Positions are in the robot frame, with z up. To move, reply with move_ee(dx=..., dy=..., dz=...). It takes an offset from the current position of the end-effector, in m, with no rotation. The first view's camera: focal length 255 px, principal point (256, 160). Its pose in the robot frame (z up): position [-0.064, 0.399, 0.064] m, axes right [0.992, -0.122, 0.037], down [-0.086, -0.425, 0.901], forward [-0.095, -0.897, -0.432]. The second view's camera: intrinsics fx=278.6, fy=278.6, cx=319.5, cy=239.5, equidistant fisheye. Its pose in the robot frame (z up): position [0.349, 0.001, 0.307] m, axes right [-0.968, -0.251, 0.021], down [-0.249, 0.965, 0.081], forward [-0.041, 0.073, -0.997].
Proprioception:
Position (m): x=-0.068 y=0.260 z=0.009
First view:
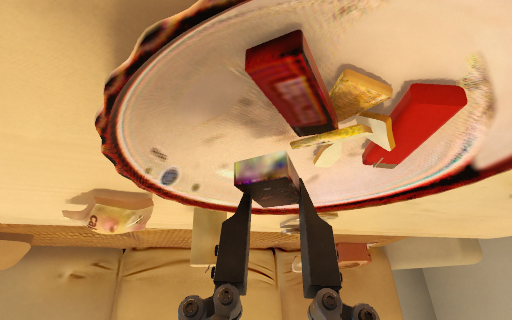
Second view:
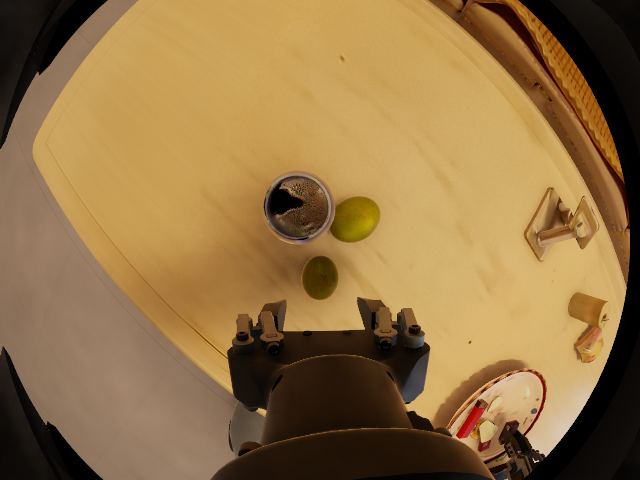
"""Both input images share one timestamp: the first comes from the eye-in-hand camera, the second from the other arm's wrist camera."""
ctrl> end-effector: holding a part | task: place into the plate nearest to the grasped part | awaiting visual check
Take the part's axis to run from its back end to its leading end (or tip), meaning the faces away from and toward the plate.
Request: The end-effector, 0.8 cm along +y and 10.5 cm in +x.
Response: move_ee(dx=0.105, dy=0.008, dz=0.000)
